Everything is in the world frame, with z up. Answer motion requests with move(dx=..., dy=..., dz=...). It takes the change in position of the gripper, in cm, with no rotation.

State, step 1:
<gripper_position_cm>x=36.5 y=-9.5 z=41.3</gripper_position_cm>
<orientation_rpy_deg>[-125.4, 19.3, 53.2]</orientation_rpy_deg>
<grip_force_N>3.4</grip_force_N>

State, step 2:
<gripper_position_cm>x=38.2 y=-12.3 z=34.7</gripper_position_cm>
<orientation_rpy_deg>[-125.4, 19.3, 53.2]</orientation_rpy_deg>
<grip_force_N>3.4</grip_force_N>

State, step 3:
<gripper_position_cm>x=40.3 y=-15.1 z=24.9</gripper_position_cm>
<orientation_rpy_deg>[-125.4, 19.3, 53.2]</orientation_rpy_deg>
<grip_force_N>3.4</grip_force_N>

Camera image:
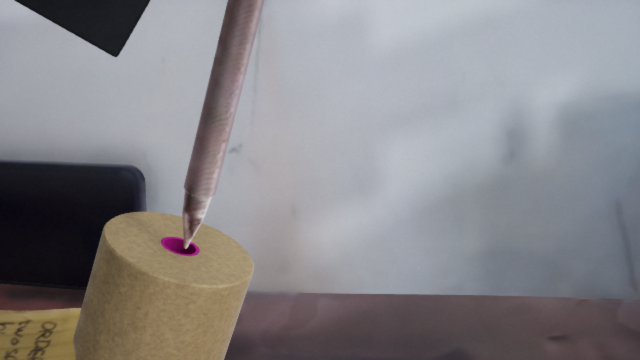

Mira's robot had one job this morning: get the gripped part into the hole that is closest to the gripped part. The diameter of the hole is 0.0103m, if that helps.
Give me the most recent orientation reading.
[-125.4, 19.3, 53.2]
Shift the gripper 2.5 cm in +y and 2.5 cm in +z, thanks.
move(dx=0.0, dy=2.5, dz=2.5)
